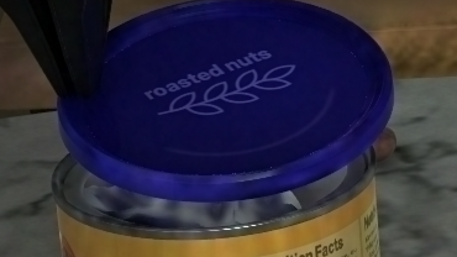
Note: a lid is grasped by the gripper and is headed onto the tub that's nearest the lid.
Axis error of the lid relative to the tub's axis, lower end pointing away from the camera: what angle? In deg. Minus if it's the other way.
13
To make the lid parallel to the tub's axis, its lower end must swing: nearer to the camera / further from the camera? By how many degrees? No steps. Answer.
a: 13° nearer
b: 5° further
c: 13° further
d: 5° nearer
a
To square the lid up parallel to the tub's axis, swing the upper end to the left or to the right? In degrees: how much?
right, 1°
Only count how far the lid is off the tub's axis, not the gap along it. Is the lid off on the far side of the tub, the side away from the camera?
Yes
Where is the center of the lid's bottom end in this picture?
(226, 106)
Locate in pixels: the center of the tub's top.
(213, 165)
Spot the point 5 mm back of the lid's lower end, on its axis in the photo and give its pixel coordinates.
(224, 90)
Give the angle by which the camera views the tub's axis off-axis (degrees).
68°
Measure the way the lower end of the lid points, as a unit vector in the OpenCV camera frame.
[0.05, 0.81, 0.59]
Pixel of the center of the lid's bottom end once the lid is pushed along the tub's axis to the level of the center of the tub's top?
(230, 153)
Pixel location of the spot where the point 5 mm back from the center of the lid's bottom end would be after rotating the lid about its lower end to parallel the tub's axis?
(224, 88)
